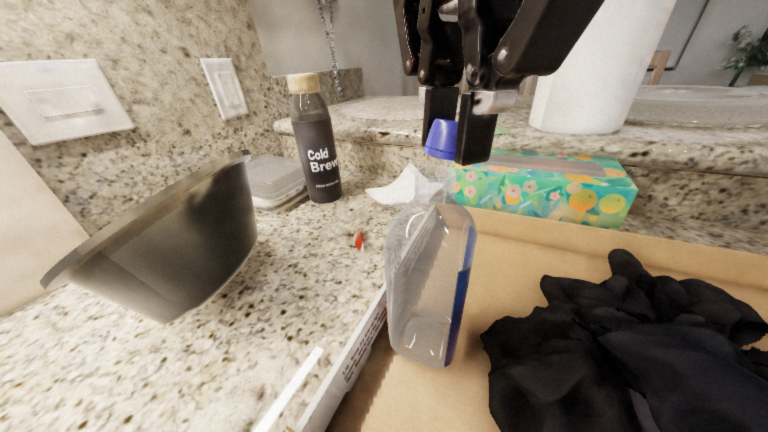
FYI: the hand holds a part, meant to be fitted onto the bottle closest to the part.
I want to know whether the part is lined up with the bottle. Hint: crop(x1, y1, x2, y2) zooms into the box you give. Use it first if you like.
crop(400, 110, 500, 210)
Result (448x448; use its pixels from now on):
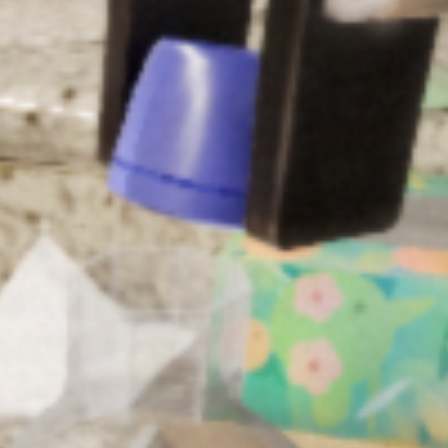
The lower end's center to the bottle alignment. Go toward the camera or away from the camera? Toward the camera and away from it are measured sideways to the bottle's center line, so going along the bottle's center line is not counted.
Toward
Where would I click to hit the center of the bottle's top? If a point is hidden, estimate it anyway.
(157, 277)
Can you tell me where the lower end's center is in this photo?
(213, 209)
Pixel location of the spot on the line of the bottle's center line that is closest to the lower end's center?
(158, 240)
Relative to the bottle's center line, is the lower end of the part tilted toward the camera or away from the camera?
Toward
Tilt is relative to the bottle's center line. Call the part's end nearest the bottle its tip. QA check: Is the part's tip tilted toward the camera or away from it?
The tip is tilted 10° toward the camera.
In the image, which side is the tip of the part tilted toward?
Left
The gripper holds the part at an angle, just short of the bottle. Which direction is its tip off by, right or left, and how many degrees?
Left, 10 degrees
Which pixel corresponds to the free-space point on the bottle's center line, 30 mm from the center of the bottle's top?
(168, 53)
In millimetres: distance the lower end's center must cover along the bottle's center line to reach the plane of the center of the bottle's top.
5 mm
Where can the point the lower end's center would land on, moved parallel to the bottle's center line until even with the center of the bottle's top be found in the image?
(210, 245)
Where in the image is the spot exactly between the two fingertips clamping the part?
(236, 195)
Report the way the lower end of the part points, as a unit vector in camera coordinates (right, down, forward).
[-0.14, 0.90, 0.42]
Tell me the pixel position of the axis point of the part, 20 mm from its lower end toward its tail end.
(250, 64)
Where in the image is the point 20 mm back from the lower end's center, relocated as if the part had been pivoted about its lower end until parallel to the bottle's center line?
(224, 66)
